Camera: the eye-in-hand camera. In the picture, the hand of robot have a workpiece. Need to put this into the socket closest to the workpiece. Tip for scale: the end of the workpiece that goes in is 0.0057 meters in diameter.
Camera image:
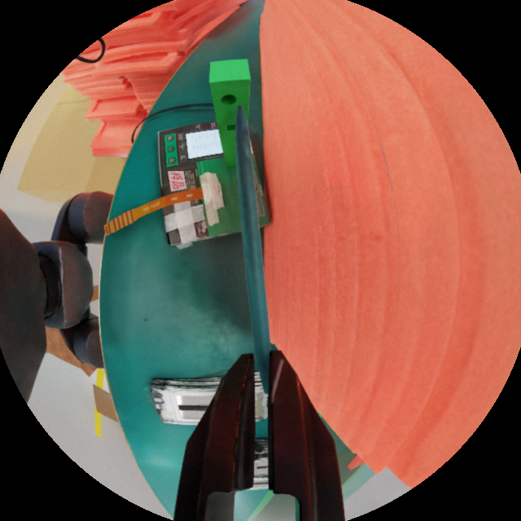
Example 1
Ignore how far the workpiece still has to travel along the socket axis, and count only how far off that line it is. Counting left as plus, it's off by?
-5.5 mm
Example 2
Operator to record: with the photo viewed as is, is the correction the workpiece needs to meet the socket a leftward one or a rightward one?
Leftward
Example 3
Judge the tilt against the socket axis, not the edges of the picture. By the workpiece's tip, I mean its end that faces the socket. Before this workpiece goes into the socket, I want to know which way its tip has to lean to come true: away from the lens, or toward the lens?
Toward the lens
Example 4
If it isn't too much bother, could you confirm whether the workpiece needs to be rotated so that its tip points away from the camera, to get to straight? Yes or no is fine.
No
